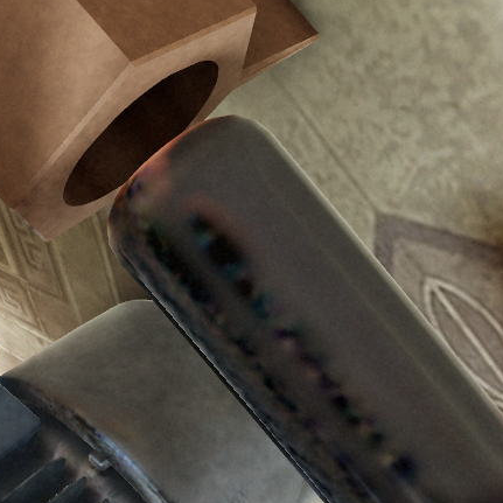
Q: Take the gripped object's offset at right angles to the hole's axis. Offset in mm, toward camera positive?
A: 5.1 mm

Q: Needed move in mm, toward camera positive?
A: -5.1 mm

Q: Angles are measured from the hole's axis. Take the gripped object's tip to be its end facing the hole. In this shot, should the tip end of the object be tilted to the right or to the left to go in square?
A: It should be tilted to the left.

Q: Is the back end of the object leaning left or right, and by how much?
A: Left, 2.0°

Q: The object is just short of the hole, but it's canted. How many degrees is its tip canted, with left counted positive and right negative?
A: -2.0°
